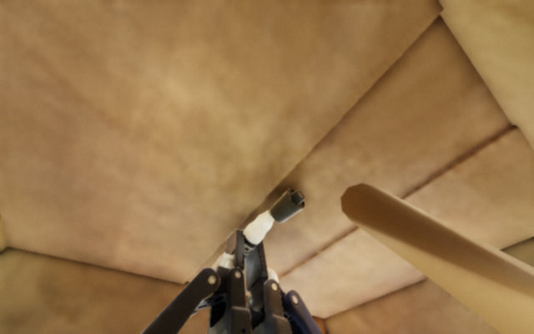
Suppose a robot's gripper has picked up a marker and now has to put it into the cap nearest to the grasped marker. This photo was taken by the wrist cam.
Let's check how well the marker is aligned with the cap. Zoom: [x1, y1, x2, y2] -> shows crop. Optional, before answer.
[220, 160, 320, 260]
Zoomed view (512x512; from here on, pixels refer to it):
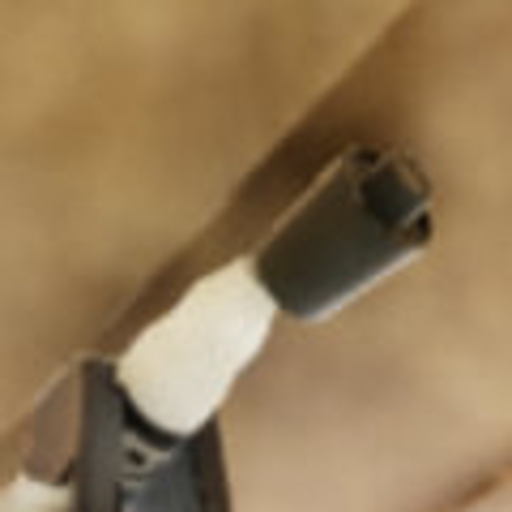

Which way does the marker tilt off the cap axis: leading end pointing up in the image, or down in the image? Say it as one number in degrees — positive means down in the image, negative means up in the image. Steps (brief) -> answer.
Leading end at [263, 274]
30 mm back along its center line: [159, 392]
If it were straight, that would be at [157, 367]
The difference has a component of 20.9 px down in the image
At about 5.94 px/mm, that's 20.9 / 5.94 = 3.5 mm
Its tail end leans asin(3.5 / 30) = 7° that way, so its leading end points up in the image
=> -7

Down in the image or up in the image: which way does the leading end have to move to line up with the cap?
down

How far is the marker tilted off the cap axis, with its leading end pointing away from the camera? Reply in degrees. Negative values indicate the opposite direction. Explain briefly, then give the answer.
Leading end at [263, 274]
30 mm back along its center line: [159, 392]
If it were straight, that would be at [157, 367]
The difference has a component of 15.2 px towards the camera
At about 4.19 px/mm, that's 15.2 / 4.19 = 3.6 mm
Its tail end leans asin(3.6 / 30) = 7° that way, so its leading end points away from the camera
=> +7

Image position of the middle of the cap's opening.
[291, 278]

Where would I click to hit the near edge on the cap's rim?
[271, 296]

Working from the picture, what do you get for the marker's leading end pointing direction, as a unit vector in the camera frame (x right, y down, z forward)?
[0.59, -0.75, -0.29]

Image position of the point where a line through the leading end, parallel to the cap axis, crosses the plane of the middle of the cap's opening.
[274, 265]
